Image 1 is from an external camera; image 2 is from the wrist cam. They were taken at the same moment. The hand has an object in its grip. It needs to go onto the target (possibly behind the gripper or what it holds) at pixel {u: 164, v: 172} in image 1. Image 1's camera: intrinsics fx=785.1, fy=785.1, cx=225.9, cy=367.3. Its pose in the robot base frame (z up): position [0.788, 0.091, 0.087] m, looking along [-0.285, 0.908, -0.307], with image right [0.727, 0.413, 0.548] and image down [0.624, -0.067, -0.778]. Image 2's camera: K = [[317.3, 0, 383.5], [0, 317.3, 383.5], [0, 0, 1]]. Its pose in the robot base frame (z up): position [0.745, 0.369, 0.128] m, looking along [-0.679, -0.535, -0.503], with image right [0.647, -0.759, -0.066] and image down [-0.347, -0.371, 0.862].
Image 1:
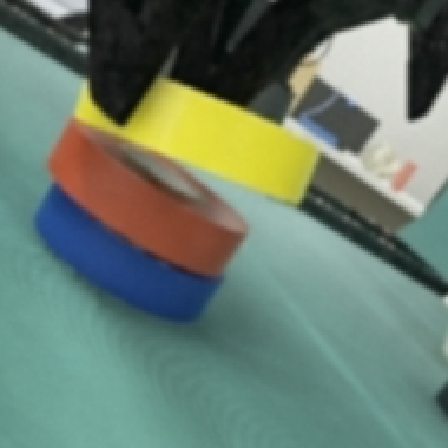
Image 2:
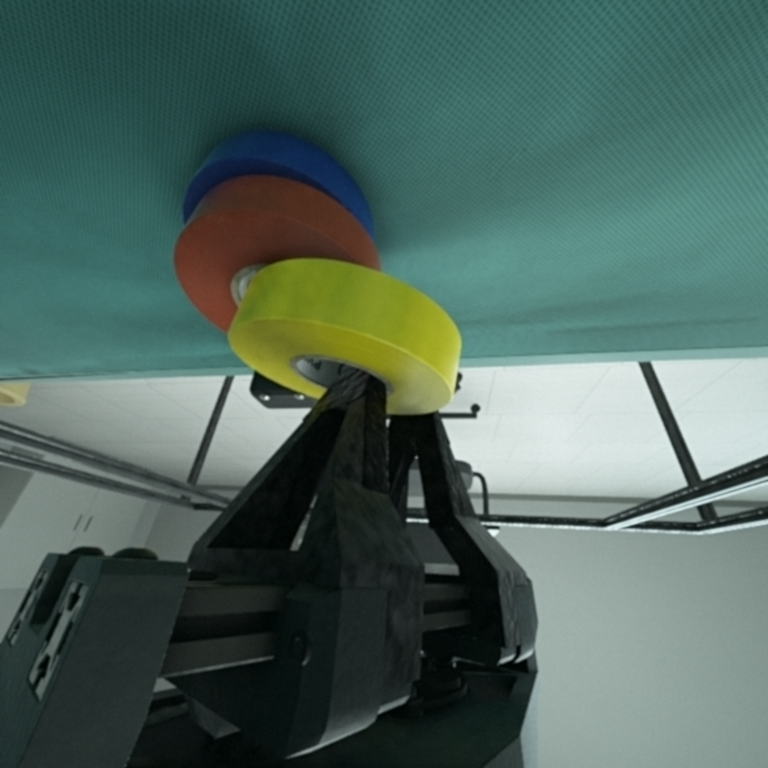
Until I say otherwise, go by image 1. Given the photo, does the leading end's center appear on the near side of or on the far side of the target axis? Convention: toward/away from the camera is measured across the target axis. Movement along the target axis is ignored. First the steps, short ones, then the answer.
Image 1: leading end at (188, 162), target at (164, 172)
Image 2: leading end at (355, 332), target at (282, 304)
Let g be the gap along the axis, d the offset away from image 1's camera, and s the offset to the right in image 1
s ≈ 5.2 mm
In image 1 it looks 6.8 mm out along the axis: 0.99 g + 0.15 d = 6.8
In image 2 it looks 27.0 mm across the axis (right is positive): -0.97 d - 0.25 s = 27.0
Solving: g = 11.3 mm, d = -29.2 mm
So: near side
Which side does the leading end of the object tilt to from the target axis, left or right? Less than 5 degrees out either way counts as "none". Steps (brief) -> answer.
Leading end at (188, 162)
10 mm back along its center line: (199, 132)
If it were straight, that would be at (205, 136)
The difference has a component of 6.7 px left
At about 3.18 px/mm, that's 6.7 / 3.18 = 2.1 mm
Its tail end leans asin(2.1 / 10) = 12° that way, so its leading end points right
So: right
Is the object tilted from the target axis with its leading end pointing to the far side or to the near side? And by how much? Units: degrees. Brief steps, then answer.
If it were straight, the object would be seen about 83° from end-on
It's seen about 89° from end-on
Its tail end leans 89 - 83 = 6° to the far side, so its leading end points to the near side
So: near side, 6 degrees
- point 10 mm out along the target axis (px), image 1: (179, 148)
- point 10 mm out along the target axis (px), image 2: (276, 324)
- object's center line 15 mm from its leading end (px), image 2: (344, 369)
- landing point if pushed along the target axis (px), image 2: (358, 309)
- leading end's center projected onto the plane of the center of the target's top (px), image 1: (170, 192)
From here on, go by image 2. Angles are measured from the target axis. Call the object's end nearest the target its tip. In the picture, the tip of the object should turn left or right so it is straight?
left
